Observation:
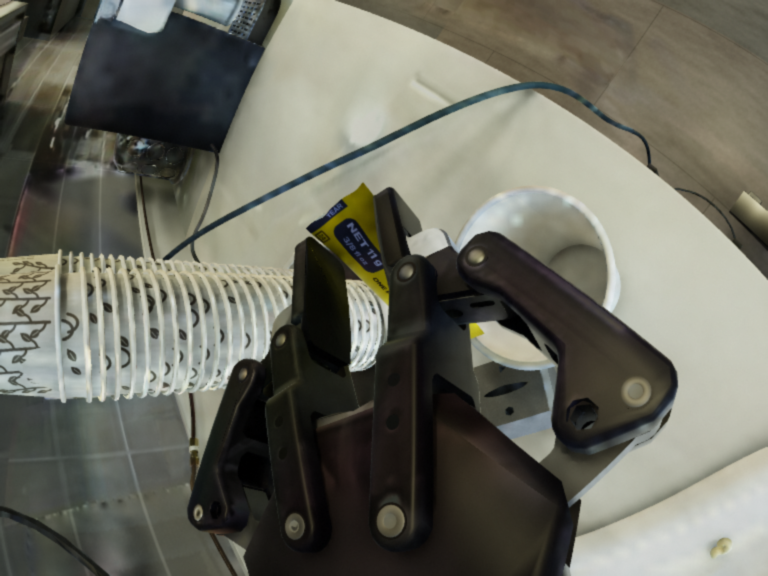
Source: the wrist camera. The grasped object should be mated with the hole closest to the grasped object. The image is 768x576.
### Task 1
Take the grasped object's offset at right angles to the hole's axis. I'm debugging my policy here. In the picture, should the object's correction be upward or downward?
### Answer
Downward
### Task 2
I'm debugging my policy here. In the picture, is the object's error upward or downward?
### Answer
Upward
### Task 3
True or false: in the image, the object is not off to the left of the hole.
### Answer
False
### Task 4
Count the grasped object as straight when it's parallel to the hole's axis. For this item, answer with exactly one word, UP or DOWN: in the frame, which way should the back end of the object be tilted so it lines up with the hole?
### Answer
DOWN
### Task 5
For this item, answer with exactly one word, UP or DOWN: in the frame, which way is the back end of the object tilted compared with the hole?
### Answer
UP
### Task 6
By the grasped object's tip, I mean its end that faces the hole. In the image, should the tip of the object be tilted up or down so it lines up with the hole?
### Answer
up
